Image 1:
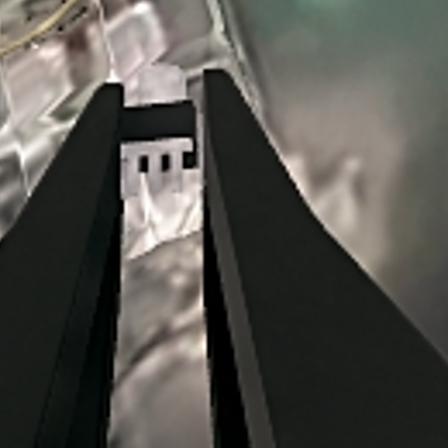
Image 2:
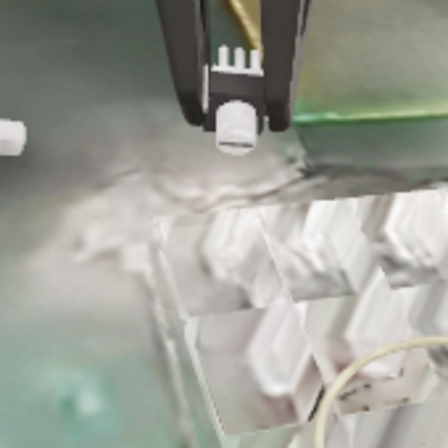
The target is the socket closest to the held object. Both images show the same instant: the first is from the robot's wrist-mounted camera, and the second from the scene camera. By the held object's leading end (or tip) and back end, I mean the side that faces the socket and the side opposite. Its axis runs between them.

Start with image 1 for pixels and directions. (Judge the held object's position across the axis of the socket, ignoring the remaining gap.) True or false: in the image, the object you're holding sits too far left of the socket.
False
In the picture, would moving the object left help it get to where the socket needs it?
Yes
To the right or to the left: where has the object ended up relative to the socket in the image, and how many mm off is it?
To the right, 2 mm
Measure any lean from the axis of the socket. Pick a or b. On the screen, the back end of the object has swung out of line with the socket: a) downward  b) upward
b
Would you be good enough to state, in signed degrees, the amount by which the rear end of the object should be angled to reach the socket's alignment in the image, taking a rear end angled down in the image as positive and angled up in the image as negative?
+13°
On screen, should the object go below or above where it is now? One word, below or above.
above
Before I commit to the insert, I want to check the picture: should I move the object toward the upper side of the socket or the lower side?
Move it toward the upper side in the picture.
